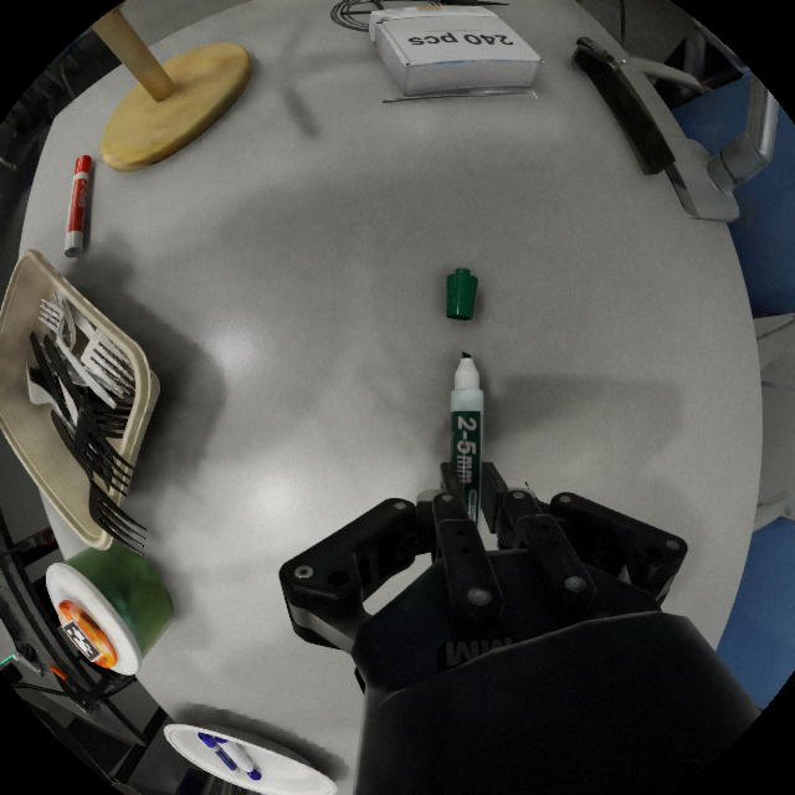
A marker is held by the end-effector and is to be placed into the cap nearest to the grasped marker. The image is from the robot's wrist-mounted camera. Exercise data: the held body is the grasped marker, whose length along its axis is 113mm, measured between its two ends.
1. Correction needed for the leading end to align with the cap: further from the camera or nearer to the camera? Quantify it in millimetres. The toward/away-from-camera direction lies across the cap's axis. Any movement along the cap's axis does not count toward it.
Hard to tell from this view: probably between 4 mm nearer and 11 mm further. A closer look or another angle would help.

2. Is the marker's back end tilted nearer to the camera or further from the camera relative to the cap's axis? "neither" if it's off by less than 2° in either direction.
Nearer

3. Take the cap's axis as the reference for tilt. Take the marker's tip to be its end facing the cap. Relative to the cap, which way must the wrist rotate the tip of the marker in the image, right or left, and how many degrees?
Right, 6 degrees

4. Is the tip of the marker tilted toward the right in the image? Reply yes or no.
no

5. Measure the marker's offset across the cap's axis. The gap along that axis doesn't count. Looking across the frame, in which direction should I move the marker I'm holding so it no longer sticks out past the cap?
To the left.

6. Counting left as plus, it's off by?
-4 mm

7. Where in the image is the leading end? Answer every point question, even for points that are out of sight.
(464, 351)

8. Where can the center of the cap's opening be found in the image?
(459, 317)

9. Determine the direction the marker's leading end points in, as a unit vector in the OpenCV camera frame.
[0.03, -0.99, 0.14]

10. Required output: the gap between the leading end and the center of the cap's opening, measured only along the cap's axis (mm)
19 mm

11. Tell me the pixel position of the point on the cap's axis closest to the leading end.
(456, 351)

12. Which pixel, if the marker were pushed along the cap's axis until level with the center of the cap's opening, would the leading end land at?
(467, 317)
